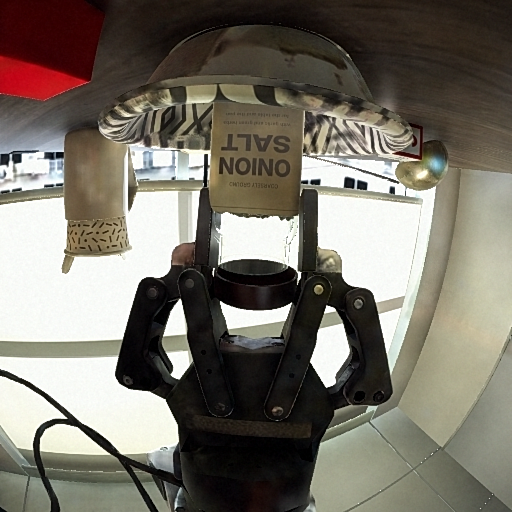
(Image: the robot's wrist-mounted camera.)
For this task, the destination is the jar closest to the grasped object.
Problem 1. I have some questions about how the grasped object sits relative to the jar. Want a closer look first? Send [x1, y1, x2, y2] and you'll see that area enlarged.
[170, 220, 300, 350]
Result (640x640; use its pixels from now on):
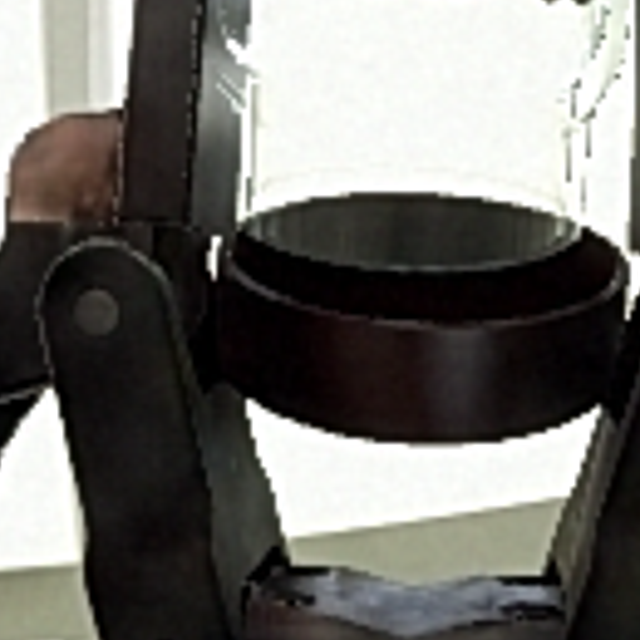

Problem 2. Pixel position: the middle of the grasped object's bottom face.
(423, 249)

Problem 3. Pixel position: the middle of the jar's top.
(406, 211)

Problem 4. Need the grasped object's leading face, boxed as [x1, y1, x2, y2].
[216, 190, 629, 328]

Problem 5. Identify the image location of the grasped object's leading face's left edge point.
(218, 238)

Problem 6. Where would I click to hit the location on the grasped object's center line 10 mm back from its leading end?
(419, 336)

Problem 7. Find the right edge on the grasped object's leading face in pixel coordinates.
(629, 259)

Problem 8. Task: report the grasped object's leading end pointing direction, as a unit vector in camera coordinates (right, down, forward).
[0.05, -0.96, -0.27]

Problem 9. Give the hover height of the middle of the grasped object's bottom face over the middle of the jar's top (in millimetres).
2

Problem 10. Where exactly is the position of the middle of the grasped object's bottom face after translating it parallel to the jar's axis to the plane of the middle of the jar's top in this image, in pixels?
(425, 228)

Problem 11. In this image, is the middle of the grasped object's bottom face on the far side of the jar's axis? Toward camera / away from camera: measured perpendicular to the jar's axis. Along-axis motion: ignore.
No

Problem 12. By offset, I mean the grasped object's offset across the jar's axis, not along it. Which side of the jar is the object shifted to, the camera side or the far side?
The camera side, 5 mm.
